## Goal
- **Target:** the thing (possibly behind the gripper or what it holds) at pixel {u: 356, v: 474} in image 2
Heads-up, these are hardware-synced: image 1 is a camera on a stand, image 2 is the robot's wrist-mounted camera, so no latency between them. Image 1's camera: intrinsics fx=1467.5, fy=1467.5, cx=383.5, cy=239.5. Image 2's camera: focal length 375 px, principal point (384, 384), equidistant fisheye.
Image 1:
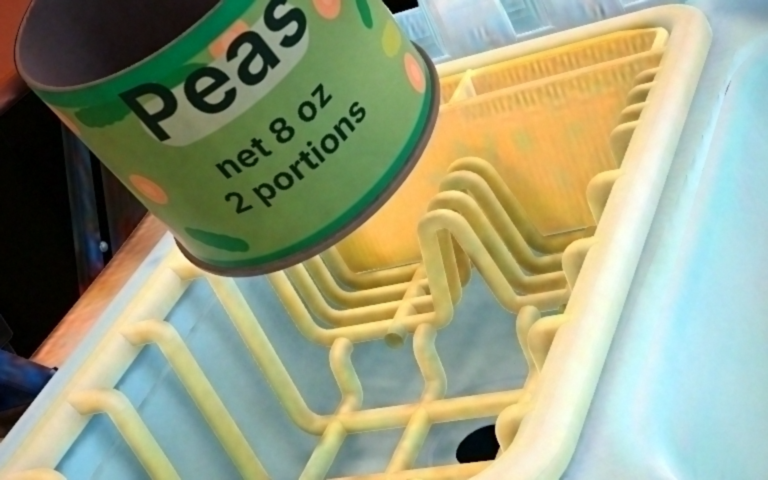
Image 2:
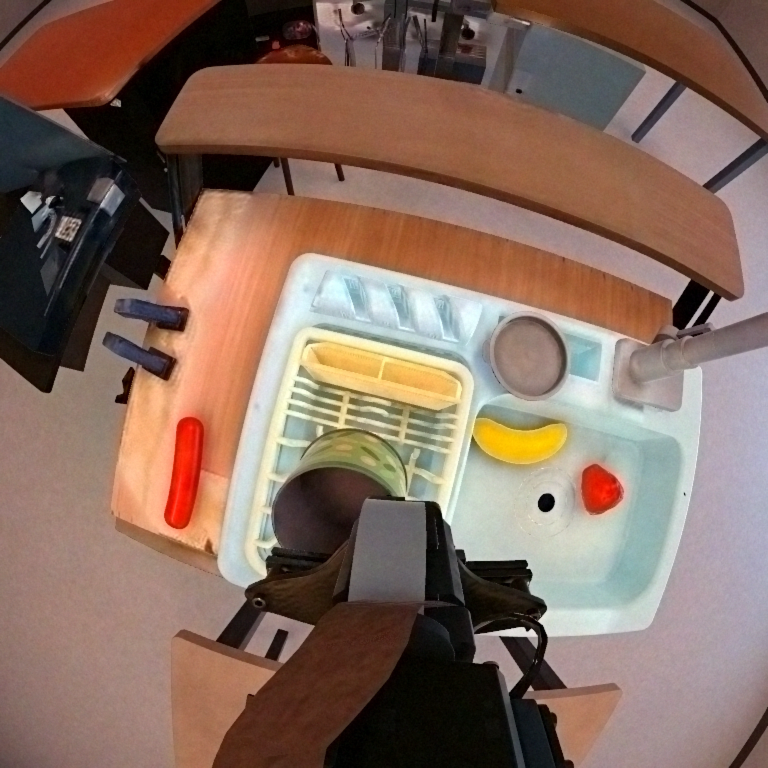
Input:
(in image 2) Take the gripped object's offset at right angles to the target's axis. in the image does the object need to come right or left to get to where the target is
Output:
right
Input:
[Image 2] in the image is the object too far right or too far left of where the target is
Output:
too far left
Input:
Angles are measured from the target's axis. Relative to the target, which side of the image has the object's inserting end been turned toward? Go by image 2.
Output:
Right
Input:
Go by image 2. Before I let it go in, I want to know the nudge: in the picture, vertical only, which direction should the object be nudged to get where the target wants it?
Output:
Up
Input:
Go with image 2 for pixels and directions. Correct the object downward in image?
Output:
No
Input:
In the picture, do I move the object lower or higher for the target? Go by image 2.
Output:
Move it higher in the picture.
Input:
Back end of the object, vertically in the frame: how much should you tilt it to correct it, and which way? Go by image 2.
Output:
16.0°, up
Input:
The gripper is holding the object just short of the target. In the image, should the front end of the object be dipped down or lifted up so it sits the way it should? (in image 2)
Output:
down
